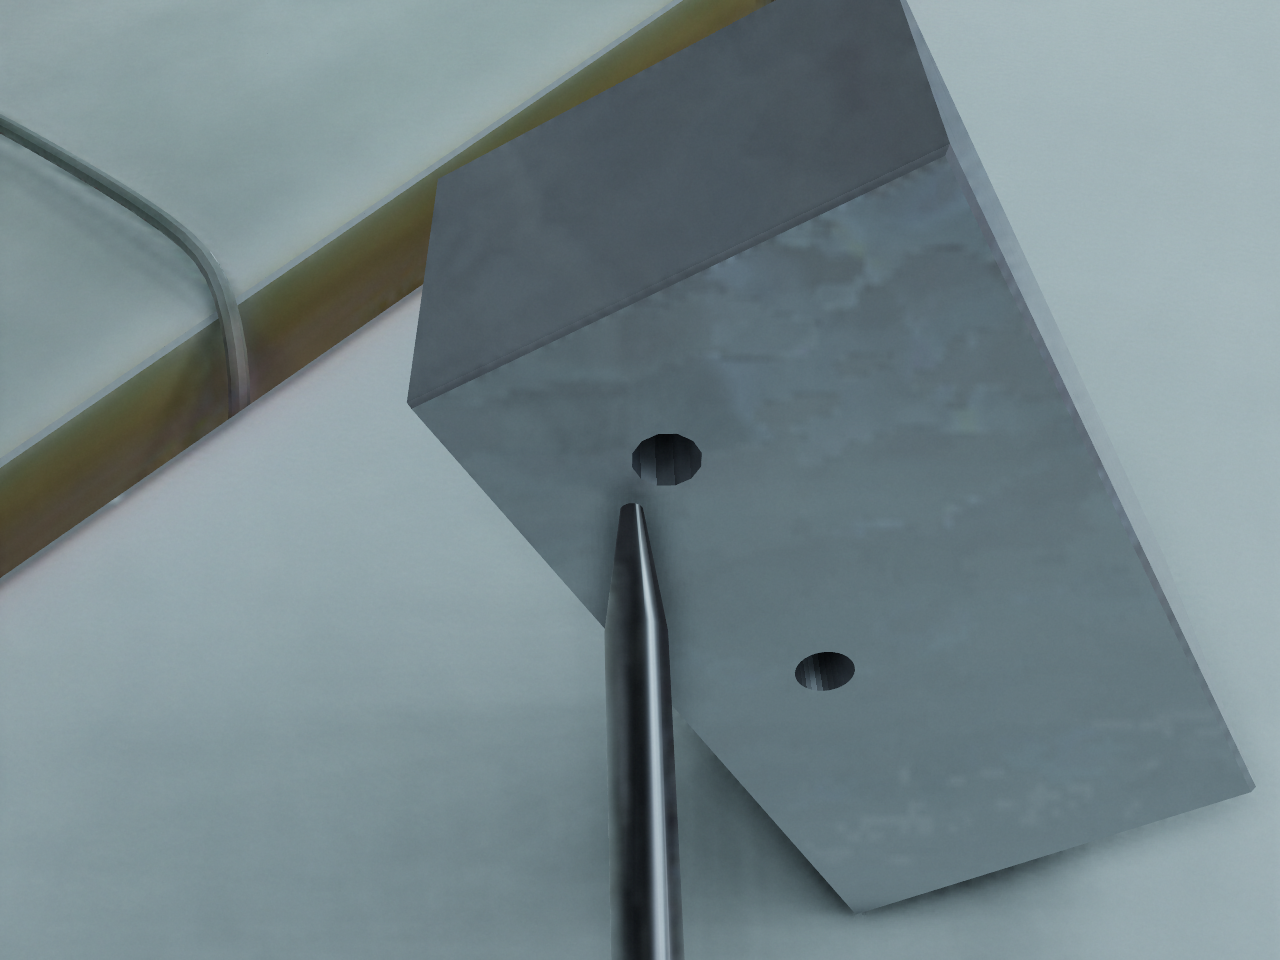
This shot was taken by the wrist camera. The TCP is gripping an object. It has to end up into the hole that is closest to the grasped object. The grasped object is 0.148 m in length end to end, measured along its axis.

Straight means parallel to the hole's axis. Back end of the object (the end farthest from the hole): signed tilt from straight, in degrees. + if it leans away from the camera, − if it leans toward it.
11°

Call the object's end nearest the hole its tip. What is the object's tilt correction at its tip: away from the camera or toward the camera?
The tip needs 11° away from the camera.

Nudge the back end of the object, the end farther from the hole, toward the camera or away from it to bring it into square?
Toward the camera

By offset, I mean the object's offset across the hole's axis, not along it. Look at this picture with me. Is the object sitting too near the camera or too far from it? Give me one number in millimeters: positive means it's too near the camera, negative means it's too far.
-3.8 mm

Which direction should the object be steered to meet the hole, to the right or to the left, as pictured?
It should be steered to the right.

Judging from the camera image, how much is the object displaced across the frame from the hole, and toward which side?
2.9 mm toward the left

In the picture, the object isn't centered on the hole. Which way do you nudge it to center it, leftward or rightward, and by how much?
Rightward, 2.9 mm
